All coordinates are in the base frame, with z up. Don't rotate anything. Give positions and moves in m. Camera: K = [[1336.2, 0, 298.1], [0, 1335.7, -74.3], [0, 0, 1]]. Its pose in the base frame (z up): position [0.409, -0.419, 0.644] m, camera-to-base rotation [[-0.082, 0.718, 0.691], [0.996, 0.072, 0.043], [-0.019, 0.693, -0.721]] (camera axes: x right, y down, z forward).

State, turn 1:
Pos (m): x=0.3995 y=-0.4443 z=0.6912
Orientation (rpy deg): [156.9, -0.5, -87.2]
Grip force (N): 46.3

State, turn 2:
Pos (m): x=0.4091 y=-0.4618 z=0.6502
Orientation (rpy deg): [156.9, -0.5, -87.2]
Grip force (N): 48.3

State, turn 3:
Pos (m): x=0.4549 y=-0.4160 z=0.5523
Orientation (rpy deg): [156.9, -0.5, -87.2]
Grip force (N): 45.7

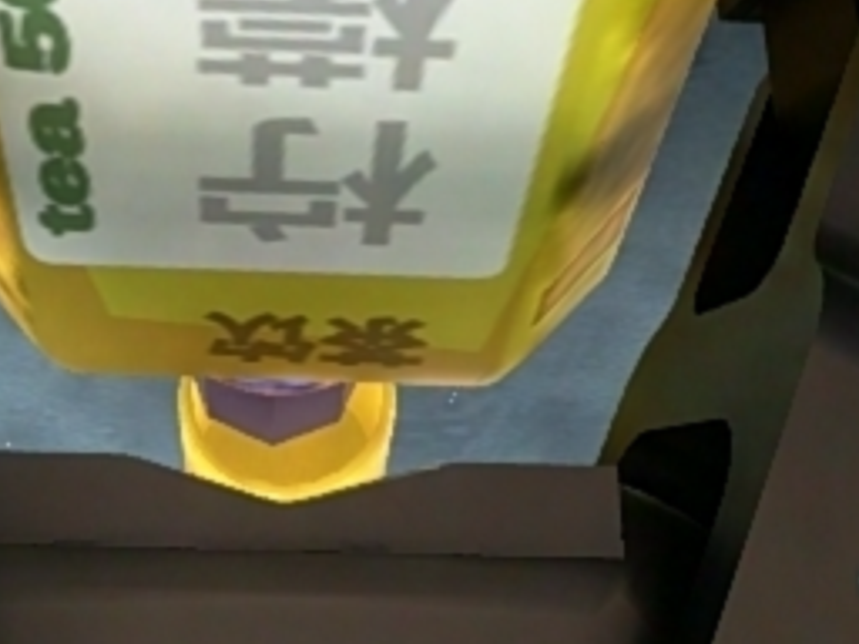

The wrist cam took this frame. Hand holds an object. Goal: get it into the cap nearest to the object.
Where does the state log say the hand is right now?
x=0.4549 y=-0.4160 z=0.5523
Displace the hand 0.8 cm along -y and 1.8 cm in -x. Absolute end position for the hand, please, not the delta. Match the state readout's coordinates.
x=0.4369 y=-0.4240 z=0.5523
